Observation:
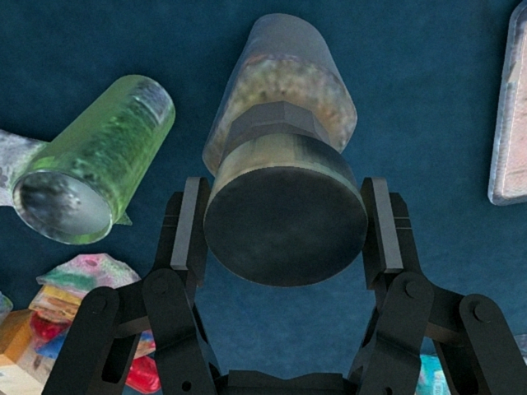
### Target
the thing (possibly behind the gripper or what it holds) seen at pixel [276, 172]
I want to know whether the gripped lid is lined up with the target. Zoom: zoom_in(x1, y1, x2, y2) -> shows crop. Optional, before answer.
zoom_in(140, 70, 400, 330)
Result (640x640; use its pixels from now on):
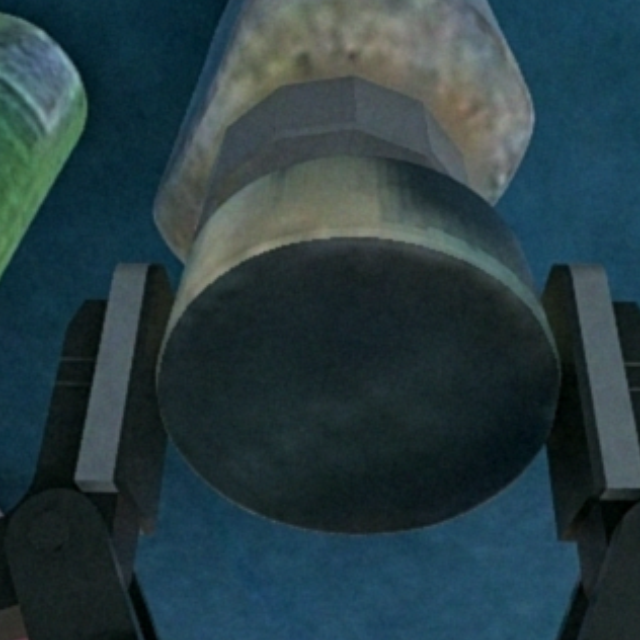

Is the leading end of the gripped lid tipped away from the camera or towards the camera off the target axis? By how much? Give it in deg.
Away, 1.1 degrees

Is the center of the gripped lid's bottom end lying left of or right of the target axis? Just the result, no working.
Right

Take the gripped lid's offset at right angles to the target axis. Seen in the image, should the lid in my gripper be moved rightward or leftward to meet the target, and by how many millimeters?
Leftward, 3.4 mm

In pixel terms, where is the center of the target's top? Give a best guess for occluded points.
(335, 253)

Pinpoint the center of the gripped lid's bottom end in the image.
(354, 313)

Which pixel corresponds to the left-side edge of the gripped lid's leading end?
(180, 313)

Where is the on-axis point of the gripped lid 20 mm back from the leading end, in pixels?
(355, 389)

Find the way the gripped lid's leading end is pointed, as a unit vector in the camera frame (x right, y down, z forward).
[0.04, -0.59, 0.80]

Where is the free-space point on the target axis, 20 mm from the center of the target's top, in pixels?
(334, 316)

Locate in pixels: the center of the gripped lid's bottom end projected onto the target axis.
(334, 314)

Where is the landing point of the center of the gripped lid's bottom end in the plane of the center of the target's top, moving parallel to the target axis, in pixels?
(353, 251)

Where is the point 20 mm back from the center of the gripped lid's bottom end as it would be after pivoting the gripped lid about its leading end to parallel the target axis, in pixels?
(355, 391)
